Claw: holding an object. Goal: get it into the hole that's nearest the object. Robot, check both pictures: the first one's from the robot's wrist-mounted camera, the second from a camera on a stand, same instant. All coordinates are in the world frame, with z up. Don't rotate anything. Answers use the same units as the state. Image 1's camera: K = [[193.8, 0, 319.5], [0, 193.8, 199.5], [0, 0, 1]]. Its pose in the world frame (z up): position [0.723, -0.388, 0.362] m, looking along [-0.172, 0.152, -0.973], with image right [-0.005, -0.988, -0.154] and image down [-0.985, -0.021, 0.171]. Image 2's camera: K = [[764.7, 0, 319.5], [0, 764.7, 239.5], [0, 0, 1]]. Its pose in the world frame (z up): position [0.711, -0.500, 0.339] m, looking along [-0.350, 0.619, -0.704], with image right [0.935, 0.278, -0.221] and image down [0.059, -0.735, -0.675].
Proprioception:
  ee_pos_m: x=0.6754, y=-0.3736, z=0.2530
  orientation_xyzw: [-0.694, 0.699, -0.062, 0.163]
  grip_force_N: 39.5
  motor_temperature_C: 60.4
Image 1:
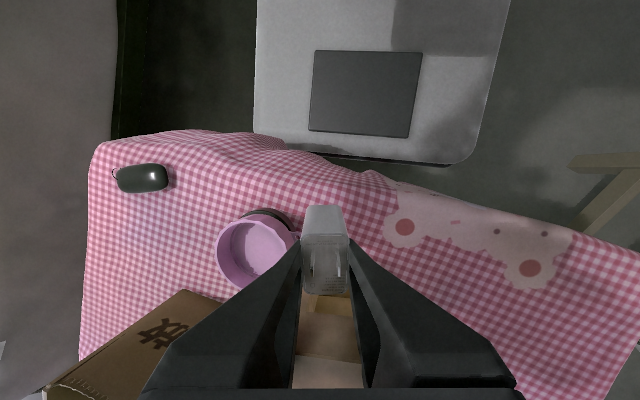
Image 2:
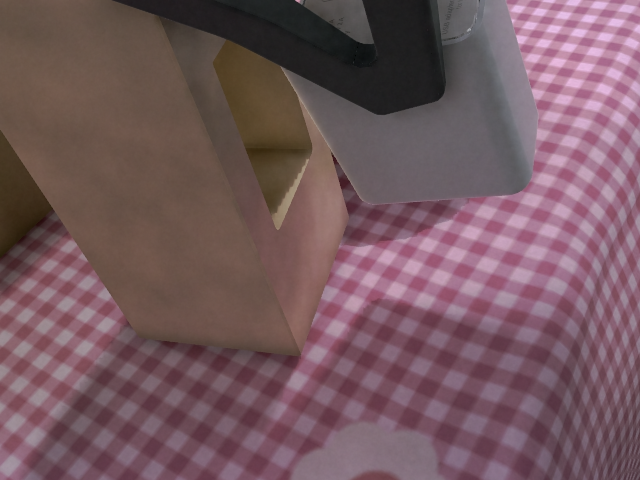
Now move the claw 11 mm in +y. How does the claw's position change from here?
x=0.0000, y=0.0110, z=0.0000
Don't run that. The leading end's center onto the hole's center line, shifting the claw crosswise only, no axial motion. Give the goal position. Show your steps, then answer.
Now at x=0.6754, y=-0.3736, z=0.2530
Move by x=0.0000, y=-0.0061, z=0.0022
x: 0.6754 + 0.0000 = 0.6754
y: -0.3736 - 0.0061 = -0.3797
z: 0.2530 + 0.0022 = 0.2552
Answer: x=0.6754, y=-0.3797, z=0.2552
